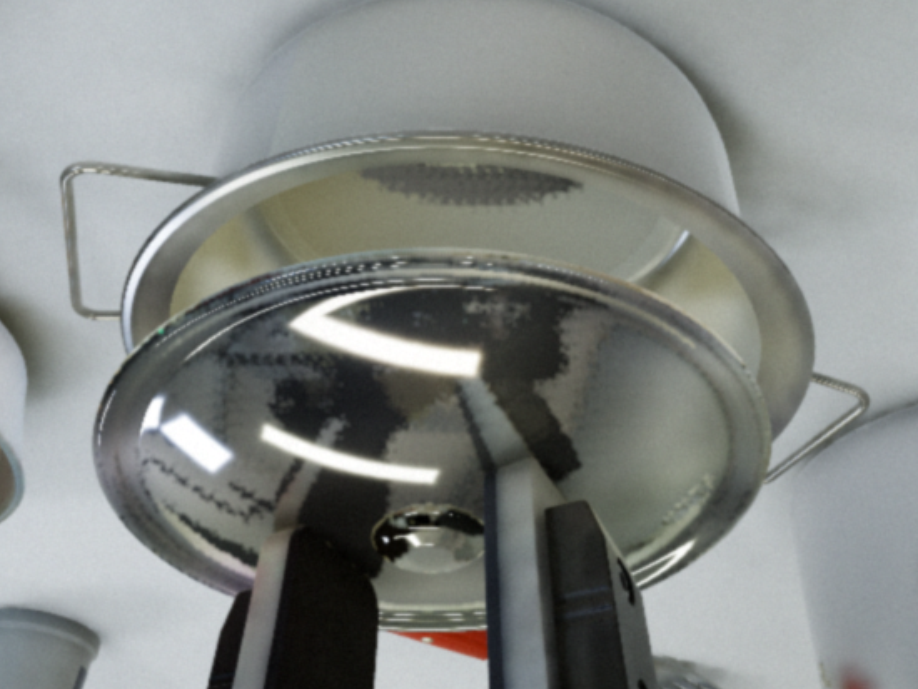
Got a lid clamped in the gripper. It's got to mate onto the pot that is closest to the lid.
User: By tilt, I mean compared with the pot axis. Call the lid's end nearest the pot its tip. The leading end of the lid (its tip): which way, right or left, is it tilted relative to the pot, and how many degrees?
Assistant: Left, 5°
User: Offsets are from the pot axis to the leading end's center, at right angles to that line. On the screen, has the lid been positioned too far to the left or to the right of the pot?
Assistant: It has been positioned too far to the left.
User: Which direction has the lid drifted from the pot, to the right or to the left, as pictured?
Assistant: It has drifted to the left.
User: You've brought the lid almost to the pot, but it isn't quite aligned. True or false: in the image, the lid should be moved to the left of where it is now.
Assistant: False
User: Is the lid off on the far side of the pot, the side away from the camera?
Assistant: Yes
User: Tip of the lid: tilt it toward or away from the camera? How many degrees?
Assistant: Toward, 4°
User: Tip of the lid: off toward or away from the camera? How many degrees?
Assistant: Away, 4°
